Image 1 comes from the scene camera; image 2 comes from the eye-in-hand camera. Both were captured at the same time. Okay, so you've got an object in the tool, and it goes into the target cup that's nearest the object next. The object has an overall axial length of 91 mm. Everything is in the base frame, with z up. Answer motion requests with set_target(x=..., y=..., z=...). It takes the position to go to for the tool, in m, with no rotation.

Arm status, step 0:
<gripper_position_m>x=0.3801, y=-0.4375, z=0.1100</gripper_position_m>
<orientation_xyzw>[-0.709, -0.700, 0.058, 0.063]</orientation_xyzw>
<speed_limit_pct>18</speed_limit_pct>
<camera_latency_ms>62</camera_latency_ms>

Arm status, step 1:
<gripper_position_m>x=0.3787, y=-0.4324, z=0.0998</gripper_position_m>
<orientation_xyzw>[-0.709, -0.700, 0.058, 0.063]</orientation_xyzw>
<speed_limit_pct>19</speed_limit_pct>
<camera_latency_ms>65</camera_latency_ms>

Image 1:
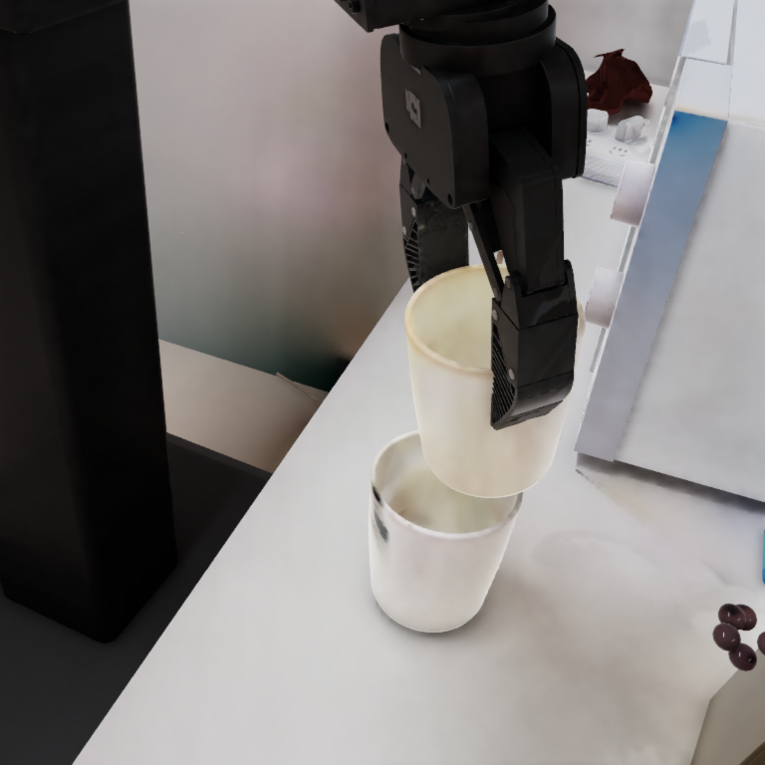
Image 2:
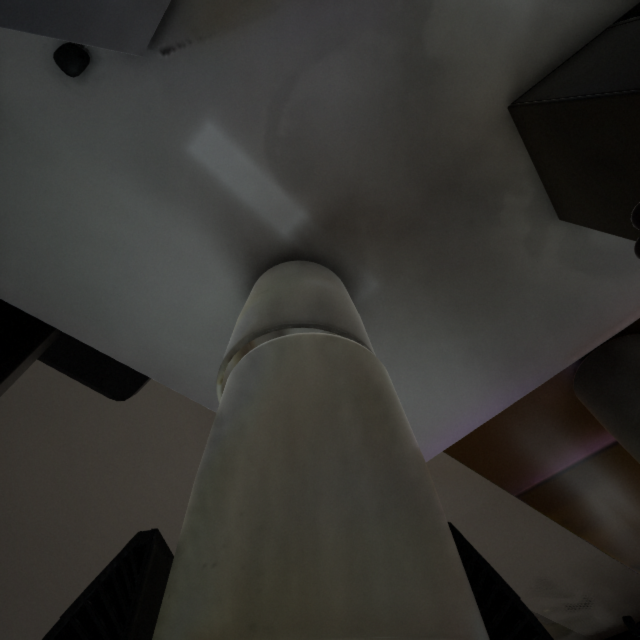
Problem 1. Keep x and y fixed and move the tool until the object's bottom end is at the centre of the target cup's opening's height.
set_target(x=0.3787, y=-0.4324, z=0.0825)
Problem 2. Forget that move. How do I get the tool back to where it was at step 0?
set_target(x=0.3801, y=-0.4375, z=0.1100)
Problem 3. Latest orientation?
[-0.709, -0.700, 0.058, 0.063]
